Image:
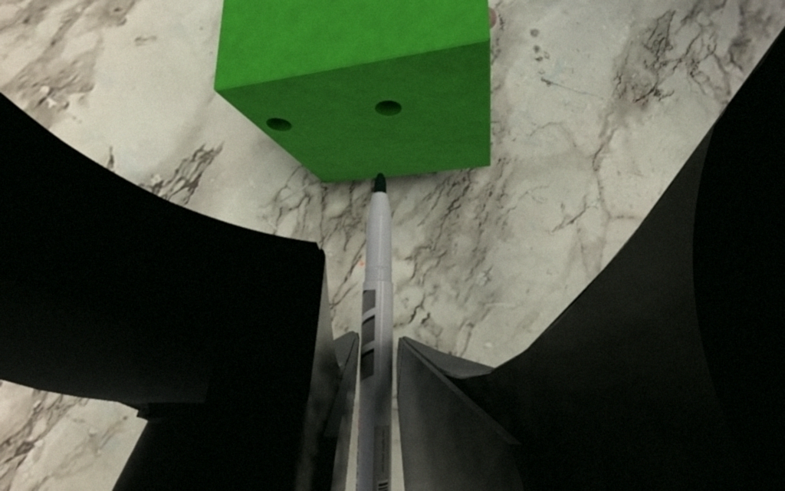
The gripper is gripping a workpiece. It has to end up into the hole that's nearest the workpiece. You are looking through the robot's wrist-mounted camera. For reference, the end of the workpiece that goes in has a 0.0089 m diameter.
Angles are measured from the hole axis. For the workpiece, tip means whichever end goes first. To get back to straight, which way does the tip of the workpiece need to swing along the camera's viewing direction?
Toward the camera

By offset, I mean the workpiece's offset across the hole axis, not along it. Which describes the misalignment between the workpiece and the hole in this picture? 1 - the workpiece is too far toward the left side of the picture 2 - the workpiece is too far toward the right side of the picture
1

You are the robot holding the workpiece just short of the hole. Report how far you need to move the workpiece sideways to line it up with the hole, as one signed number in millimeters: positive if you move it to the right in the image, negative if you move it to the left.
+2.7 mm

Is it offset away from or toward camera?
Away

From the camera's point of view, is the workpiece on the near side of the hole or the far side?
The far side.
